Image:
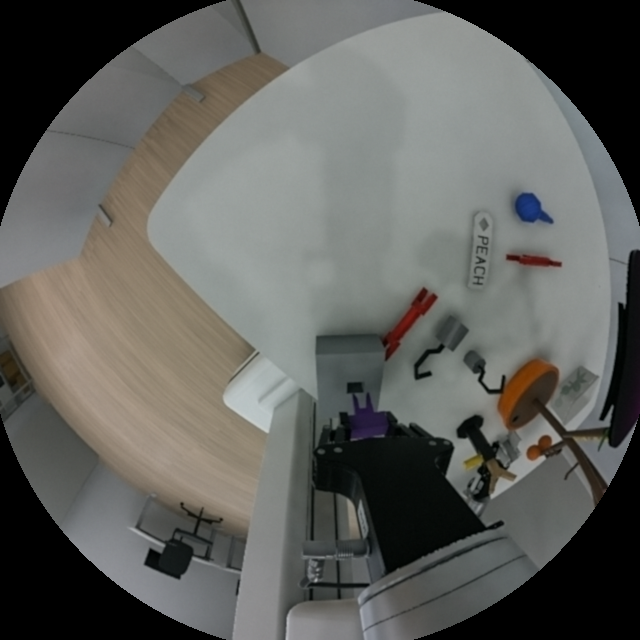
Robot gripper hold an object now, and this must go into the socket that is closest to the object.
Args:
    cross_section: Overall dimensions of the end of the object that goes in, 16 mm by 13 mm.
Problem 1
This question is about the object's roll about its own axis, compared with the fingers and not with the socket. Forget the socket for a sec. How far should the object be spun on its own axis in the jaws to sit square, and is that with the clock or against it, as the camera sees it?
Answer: 9 degrees with the clock

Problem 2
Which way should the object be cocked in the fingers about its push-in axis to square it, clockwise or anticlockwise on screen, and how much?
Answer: clockwise, 9°

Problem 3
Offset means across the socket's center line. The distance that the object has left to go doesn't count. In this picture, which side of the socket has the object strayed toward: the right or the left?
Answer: It has strayed toward the right.

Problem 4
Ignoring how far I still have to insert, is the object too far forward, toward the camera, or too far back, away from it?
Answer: It's too far back.

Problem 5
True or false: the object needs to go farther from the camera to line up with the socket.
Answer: False

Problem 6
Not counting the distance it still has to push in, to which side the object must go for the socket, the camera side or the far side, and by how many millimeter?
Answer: To the camera side, 6.8 mm.
